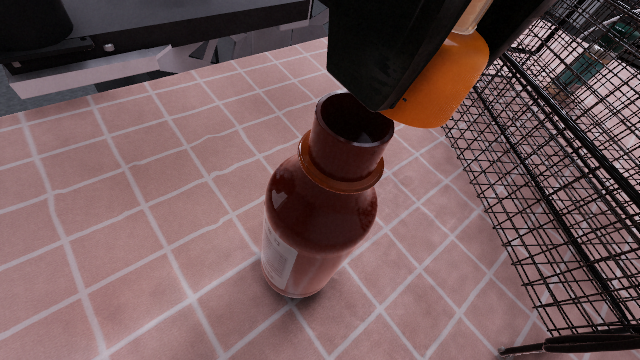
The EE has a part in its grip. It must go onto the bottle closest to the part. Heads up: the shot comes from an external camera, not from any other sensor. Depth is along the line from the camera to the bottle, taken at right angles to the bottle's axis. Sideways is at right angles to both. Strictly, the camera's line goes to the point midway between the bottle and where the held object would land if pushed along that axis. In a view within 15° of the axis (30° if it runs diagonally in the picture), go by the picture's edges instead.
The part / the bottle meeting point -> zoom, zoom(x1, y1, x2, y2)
zoom(260, 0, 490, 230)
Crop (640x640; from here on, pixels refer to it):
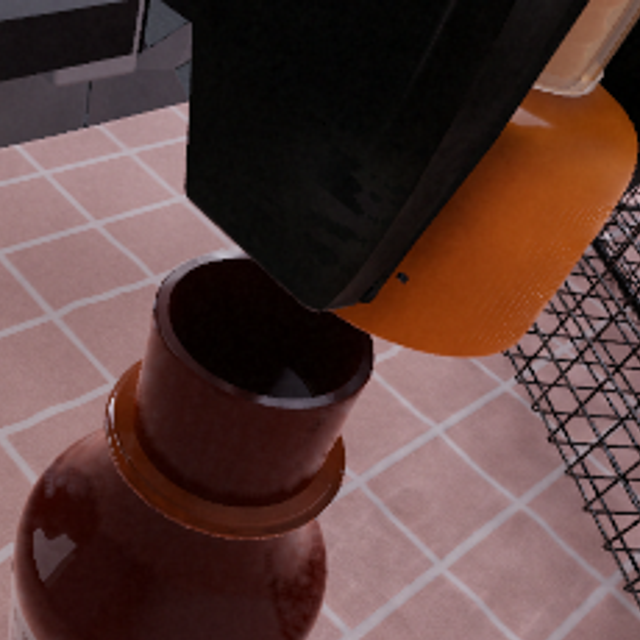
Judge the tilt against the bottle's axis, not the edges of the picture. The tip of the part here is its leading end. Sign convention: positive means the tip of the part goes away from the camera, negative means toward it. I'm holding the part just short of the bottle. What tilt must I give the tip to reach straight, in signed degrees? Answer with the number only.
4
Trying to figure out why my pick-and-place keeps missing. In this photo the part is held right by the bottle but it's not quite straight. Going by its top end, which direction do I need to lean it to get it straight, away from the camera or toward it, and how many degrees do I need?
Toward the camera, 4°
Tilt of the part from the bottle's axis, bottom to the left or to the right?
left
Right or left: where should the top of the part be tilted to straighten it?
left
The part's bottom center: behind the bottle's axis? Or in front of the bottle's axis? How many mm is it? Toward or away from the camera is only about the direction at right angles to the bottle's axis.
behind, 12.0 mm
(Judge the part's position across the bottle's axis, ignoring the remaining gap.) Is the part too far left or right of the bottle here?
right
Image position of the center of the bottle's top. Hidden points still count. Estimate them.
(267,323)
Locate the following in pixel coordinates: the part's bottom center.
(393,259)
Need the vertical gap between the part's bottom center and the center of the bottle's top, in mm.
5.4 mm
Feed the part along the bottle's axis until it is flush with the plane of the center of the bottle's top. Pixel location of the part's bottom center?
(373,297)
